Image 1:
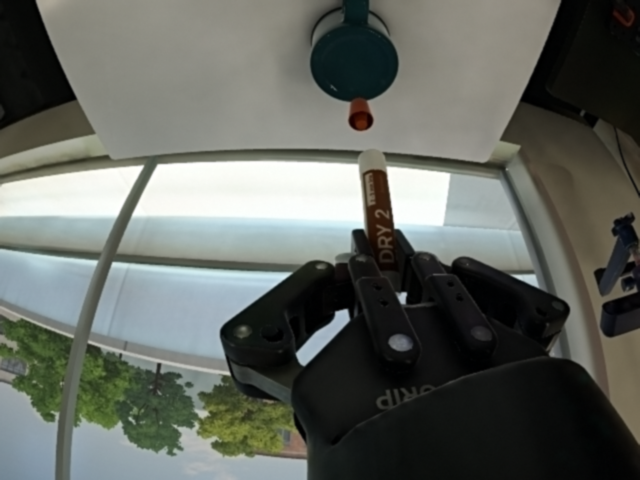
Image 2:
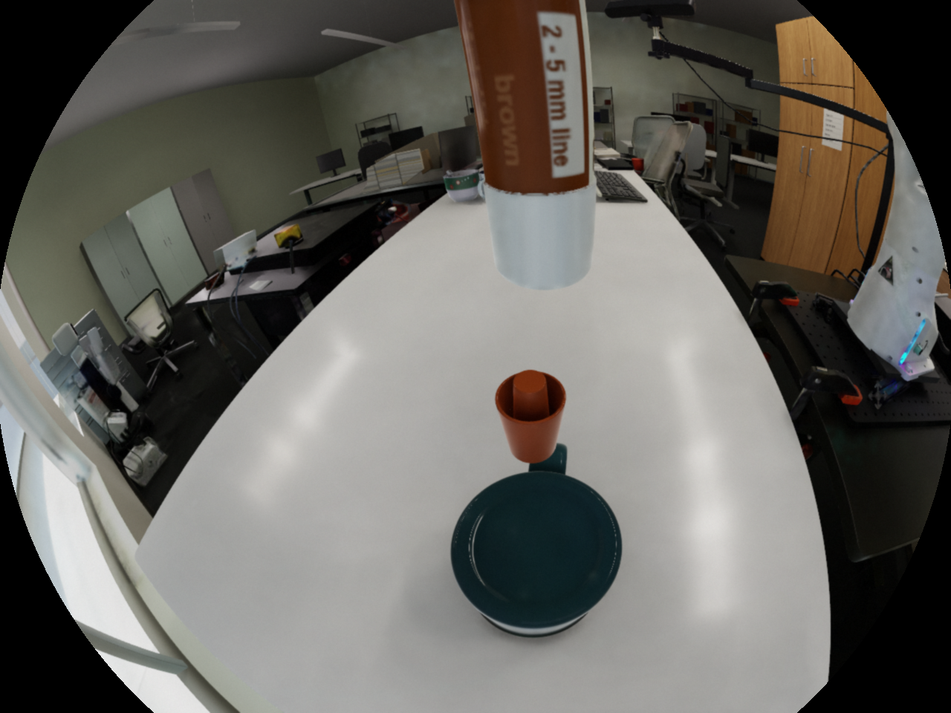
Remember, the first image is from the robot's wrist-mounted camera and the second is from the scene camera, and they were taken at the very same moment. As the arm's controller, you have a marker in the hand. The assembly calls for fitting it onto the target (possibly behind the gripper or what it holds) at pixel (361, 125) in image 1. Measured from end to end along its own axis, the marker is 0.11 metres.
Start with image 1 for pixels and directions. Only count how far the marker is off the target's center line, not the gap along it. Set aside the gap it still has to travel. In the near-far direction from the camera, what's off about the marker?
It's too far from the camera.
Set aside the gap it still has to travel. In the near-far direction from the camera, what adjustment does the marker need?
Move it nearer the camera.
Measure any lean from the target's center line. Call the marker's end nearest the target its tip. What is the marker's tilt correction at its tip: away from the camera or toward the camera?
The tip needs 8° away from the camera.
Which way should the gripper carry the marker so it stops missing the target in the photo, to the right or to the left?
It should carry it to the left.
